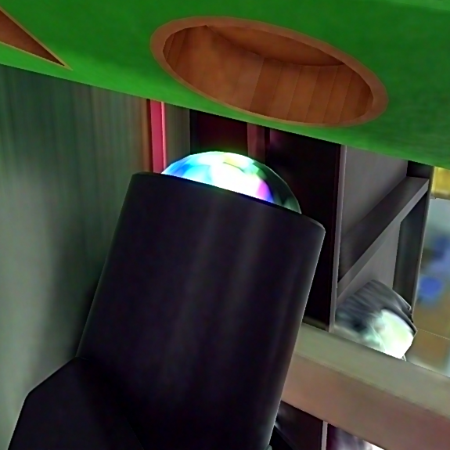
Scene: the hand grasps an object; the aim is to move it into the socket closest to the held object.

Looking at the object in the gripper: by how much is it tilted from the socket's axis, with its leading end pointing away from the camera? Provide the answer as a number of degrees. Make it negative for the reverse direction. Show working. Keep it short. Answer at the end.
If it were straight, the object would be seen about 79° from end-on
It's seen about 78° from end-on
Its rear end leans 79 - 78 = 1° toward the camera, so its leading end points away from the camera
Final answer: +1
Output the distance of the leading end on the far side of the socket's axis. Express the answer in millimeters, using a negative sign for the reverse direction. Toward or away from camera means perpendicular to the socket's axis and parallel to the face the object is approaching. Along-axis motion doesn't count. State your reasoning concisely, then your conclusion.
Leading end at [241, 157], socket at [264, 83]
Gap along the axis ≈ 15.9 mm
Pushed straight in, it lands at [260, 91]
Its miss has a component of 9.1 px away from the camera
Scale that way ≈ 1.6 px/mm
Offset = 9.1 / 1.6 = 5.7 mm
Final answer: +5.7
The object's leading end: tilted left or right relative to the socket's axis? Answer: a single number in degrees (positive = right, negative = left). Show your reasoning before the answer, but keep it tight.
Leading end at [241, 157]
50 mm back along its center line: [177, 377]
If it were straight, that would be at [176, 375]
The difference has a component of 1.7 px right
At about 4.63 px/mm, that's 1.7 / 4.63 = 0.4 mm
Its rear end leans asin(0.4 / 50) = 0° that way
Final answer: 0
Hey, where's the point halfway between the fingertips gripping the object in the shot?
[158, 398]
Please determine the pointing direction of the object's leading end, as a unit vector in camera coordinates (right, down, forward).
[0.28, -0.96, 0.09]
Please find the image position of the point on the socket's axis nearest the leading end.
[243, 152]
